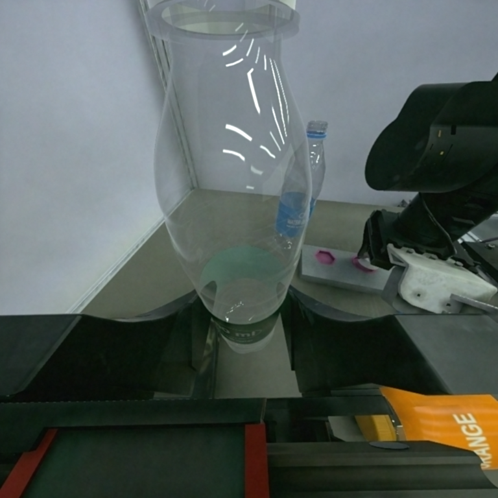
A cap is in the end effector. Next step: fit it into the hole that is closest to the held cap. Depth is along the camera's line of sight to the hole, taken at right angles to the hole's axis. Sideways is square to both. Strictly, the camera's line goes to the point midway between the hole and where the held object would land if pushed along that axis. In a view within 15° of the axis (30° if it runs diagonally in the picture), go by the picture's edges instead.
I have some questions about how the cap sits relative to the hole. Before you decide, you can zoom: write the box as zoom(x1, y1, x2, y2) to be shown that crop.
zoom(320, 230, 420, 330)
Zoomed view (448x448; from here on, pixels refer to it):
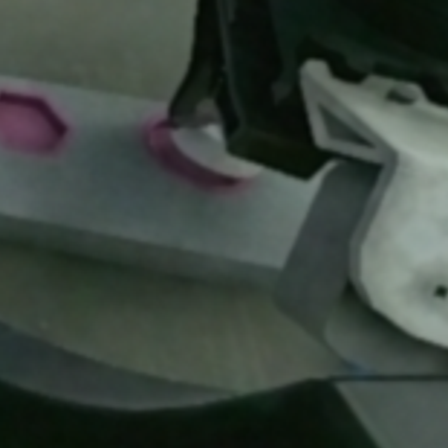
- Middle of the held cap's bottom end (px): (214, 149)
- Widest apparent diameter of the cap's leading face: 96 px
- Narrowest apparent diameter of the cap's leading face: 38 px
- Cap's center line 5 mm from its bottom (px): (221, 140)
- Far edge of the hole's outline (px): (216, 130)
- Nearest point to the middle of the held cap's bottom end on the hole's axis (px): (205, 142)
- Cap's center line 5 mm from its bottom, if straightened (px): (221, 141)
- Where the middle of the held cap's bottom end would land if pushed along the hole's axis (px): (206, 157)

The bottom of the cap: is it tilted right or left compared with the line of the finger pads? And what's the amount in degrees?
Unclear from this view: probably between 17° left and 26° right. I'd look again from closer, or from another side.

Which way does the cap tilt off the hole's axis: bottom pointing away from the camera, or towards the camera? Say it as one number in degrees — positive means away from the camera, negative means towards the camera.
-10

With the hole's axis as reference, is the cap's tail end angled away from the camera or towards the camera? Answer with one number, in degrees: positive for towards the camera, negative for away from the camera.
-10

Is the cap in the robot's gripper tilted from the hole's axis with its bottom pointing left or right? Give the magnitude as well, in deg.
Right, 5°

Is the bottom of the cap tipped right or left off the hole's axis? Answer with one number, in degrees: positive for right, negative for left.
5
